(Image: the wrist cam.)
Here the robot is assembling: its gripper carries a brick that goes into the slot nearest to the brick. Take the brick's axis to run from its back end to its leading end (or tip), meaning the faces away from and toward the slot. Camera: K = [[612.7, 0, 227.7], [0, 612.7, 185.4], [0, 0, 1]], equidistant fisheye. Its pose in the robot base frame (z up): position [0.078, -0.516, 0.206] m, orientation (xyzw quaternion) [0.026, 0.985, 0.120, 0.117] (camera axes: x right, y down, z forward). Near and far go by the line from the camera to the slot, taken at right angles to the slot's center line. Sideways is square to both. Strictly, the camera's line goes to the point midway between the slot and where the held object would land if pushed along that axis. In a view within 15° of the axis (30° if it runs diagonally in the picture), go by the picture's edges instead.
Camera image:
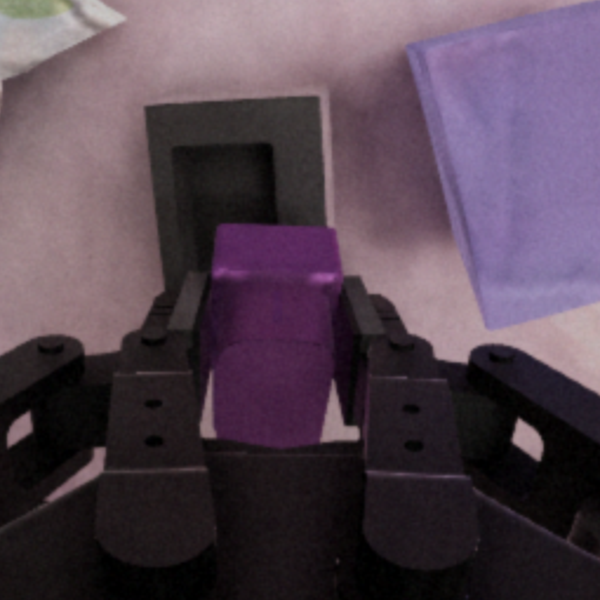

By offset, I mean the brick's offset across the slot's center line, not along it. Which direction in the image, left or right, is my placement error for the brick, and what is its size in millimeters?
Right, 20.0 mm
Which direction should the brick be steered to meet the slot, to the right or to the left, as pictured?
It should be steered to the left.
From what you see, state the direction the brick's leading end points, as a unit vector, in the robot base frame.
[0.14, -0.30, -0.94]
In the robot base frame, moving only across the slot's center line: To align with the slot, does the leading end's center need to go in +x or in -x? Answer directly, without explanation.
+x
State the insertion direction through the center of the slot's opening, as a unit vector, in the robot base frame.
[0.00, 0.00, -1.00]
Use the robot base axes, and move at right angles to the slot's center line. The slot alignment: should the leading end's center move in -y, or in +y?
-y
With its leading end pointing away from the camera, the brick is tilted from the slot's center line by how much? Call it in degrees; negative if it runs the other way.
-12.0
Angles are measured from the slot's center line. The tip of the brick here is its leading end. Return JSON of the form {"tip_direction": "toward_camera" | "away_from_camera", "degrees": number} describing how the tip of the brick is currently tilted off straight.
{"tip_direction": "toward_camera", "degrees": 12.0}
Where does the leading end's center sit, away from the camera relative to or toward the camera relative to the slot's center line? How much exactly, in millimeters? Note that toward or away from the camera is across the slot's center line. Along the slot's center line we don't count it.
4.4 mm away
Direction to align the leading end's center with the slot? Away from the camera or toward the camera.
toward
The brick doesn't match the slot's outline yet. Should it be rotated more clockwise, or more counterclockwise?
It should be rotated more counterclockwise.
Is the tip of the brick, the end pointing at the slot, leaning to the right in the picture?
No
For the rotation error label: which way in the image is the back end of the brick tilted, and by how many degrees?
Right, 15.5°
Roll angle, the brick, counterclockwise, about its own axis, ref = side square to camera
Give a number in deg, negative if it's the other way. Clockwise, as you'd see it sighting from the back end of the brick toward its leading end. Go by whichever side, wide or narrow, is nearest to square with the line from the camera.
-3.1
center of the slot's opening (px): [228, 247]
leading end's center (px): [270, 317]
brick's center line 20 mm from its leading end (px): [270, 371]
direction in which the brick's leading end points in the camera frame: [0.05, -0.52, 0.85]
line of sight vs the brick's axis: 43.6°
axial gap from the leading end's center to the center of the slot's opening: 20.6 mm
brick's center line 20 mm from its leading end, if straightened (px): [257, 352]
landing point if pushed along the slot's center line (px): [281, 287]
